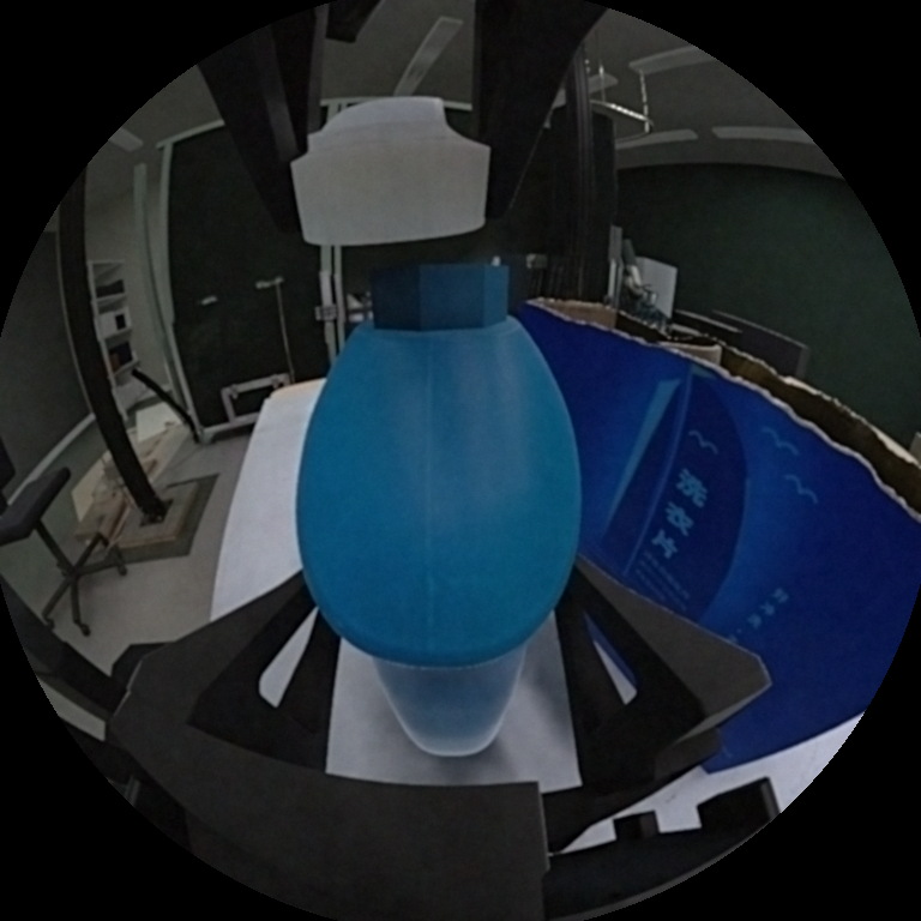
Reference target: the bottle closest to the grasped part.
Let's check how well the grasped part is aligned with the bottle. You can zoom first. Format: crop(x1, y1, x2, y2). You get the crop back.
crop(190, 40, 550, 400)
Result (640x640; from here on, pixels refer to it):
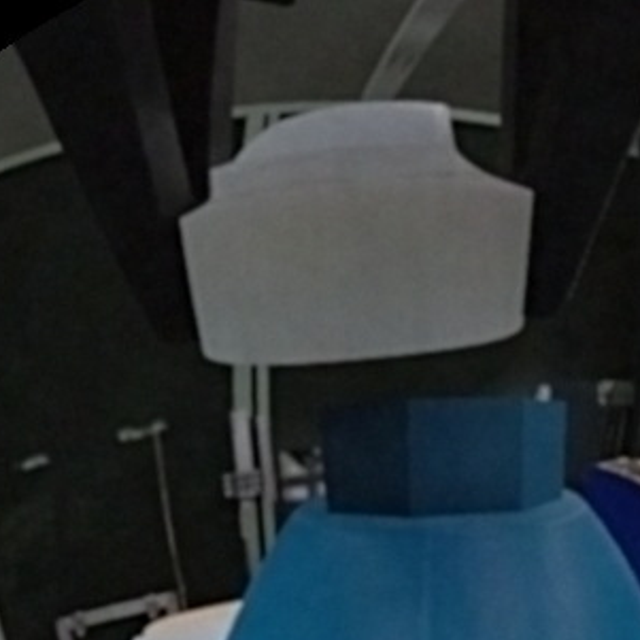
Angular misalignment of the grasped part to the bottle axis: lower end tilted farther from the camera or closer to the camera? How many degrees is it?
farther, 20 degrees
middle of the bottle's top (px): [436, 400]
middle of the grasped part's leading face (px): [362, 321]
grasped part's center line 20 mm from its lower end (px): [356, 135]
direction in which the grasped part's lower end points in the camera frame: [-0.04, 0.59, 0.81]
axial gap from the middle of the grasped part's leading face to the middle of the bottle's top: 8.8 mm
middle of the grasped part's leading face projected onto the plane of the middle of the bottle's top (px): [364, 403]
